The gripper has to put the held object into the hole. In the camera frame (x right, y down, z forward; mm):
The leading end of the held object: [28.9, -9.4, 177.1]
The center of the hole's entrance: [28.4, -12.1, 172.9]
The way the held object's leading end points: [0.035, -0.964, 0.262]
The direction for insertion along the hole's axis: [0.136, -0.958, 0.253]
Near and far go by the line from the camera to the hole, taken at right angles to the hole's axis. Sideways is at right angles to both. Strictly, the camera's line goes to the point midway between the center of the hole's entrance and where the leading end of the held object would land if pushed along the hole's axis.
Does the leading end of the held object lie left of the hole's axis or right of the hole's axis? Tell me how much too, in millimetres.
Right, 0.2 mm

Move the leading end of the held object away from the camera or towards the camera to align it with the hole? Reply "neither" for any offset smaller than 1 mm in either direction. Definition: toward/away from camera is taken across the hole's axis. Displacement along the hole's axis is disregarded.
Towards

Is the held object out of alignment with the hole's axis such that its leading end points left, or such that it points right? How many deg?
Left, 6 deg
